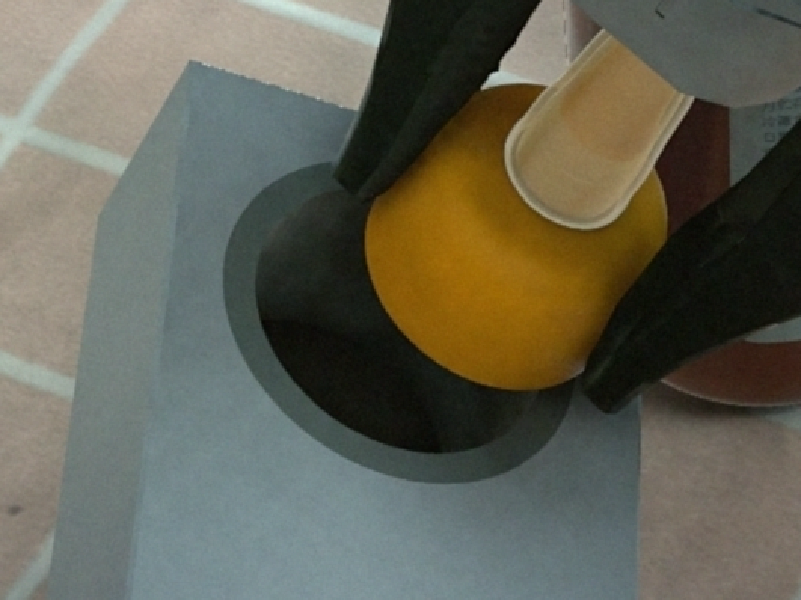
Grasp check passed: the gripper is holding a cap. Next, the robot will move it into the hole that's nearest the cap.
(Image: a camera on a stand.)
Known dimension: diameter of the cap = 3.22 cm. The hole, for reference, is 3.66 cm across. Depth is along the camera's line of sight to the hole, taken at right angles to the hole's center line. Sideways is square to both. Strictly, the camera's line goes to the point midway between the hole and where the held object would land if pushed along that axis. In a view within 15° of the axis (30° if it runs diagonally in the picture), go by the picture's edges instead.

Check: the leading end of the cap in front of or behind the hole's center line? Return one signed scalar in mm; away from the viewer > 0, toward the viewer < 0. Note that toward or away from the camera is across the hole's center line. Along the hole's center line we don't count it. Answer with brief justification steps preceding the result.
Leading end at (487,274), hole at (401,317)
Gap along the axis ≈ 1.0 mm
Pushed straight in, it lands at (483,279)
Its miss has a component of 80.0 px away from the viewer
Scale that way ≈ 6.33 px/mm
Offset = 80.0 / 6.33 = 12.6 mm
Answer: 12.6

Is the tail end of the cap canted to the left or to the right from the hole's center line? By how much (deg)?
1° right

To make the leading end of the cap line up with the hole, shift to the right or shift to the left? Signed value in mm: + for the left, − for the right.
5.1
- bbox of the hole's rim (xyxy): [255, 188, 544, 453]
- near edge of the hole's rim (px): (328,414)
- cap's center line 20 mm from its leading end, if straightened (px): (557,180)
